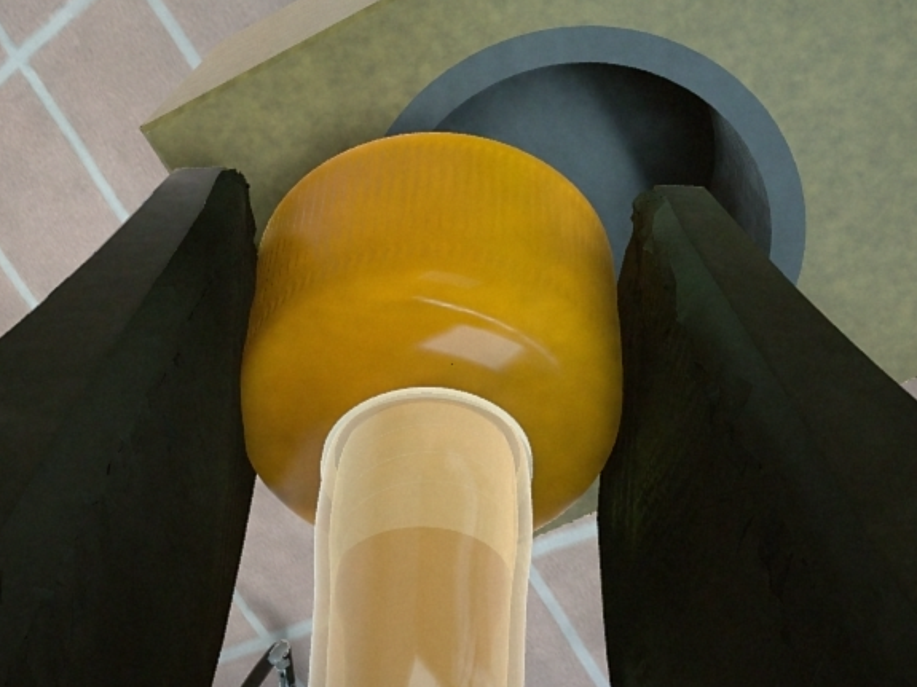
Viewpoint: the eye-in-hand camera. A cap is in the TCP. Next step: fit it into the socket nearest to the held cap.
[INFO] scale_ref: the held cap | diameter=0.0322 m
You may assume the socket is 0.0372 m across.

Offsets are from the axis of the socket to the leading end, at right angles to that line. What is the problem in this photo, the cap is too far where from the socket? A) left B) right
A
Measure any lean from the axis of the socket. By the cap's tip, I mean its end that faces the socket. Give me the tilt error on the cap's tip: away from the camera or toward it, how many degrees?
Toward the camera, 12°
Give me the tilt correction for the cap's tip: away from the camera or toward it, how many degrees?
Away from the camera, 12°
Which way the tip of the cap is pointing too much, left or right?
It points too much to the right.
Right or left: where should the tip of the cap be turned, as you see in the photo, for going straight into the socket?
left
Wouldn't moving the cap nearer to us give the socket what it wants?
No
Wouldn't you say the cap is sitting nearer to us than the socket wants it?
Yes
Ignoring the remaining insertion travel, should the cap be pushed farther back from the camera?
Yes.
